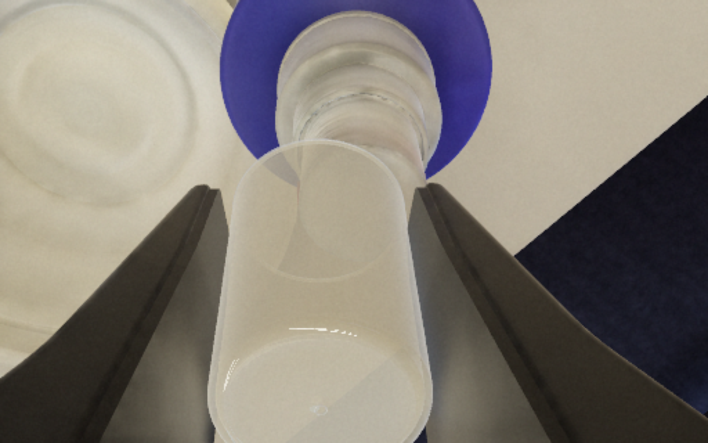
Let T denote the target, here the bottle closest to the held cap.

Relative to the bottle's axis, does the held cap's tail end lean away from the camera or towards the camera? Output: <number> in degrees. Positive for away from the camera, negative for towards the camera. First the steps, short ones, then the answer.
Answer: If it were straight, the held cap would be seen about 28° from end-on
It's seen about 34° from end-on
Its tail end leans 34 - 28 = 6° away from the camera, so its leading end points towards the camera
Final answer: 6
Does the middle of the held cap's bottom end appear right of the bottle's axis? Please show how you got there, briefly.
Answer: Leading end at (319,214), bottle at (364,208)
Gap along the axis ≈ 1.6 mm
Pushed straight on, it lands at (319,208)
Its miss has a component of 45.3 px left
Scale that way ≈ 7.63 px/mm
Offset = 45.3 / 7.63 = 5.9 mm
Final answer: no
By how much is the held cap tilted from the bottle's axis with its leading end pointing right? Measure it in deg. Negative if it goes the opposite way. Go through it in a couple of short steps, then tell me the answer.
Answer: Leading end at (319,214)
30 mm back along its center line: (320,382)
If it were straight, that would be at (316,361)
The difference has a component of 3.3 px right
At about 10.22 px/mm, that's 3.3 / 10.22 = 0.3 mm
Its tail end leans asin(0.3 / 30) = 1° that way, so its leading end points left
Final answer: -1
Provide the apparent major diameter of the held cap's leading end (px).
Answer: 172
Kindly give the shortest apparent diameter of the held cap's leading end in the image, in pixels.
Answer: 143
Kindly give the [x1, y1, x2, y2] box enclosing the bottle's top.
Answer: [298, 148, 429, 264]
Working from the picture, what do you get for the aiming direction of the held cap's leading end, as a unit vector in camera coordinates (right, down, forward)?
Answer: [-0.04, -0.56, 0.83]
